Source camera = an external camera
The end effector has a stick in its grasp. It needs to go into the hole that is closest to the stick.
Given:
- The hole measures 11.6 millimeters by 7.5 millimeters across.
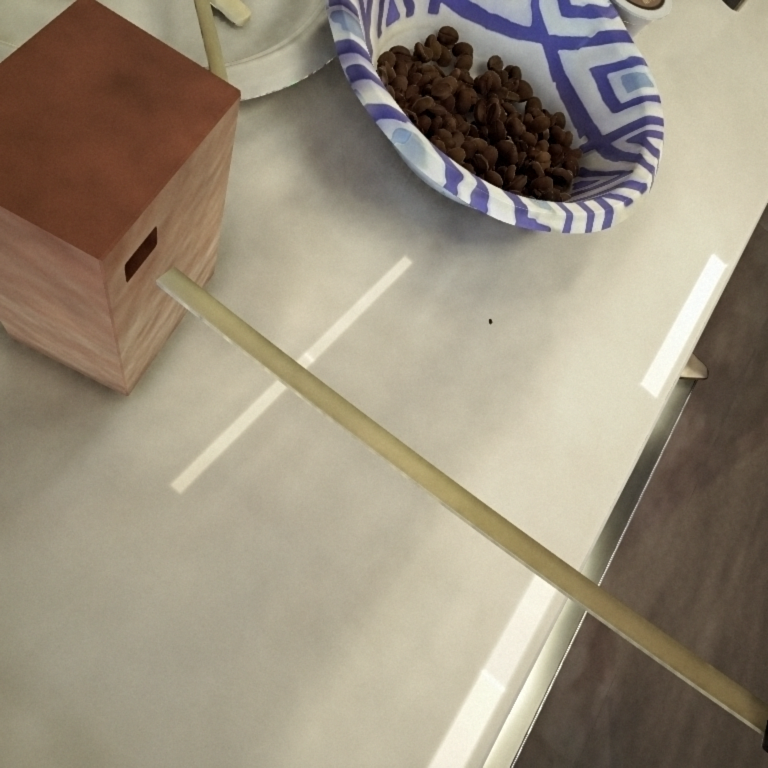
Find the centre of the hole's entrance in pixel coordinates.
[141, 254]
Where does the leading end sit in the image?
[165, 275]
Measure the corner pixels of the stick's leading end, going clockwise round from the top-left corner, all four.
[155, 280], [173, 265], [174, 270], [156, 285]
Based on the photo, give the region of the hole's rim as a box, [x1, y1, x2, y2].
[124, 224, 157, 283]
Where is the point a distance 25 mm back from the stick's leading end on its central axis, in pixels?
[259, 342]
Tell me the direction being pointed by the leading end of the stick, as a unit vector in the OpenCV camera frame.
[-0.81, -0.57, 0.07]
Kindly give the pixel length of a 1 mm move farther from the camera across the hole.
1.6
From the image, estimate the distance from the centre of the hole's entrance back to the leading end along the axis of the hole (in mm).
5.6
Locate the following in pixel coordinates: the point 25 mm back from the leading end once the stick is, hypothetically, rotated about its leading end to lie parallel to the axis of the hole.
[271, 333]
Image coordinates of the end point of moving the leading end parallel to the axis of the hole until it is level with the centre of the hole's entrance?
[140, 261]
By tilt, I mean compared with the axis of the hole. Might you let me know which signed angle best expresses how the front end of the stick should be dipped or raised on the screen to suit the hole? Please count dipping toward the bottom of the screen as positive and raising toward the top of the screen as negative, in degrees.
+6°
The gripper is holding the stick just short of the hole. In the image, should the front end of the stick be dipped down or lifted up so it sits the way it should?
down
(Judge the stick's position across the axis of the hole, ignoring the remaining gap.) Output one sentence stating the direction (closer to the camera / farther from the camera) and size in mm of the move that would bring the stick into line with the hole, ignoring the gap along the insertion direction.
Move it 1.7 mm closer to the camera.
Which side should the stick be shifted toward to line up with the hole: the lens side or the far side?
the lens side
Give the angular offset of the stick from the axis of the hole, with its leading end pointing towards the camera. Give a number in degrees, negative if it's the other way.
-13
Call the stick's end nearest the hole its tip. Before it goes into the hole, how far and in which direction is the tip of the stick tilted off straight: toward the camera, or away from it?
13° away from the camera
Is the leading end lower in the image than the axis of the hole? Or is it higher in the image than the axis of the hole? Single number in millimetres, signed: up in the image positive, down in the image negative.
-1.4
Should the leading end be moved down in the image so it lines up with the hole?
no
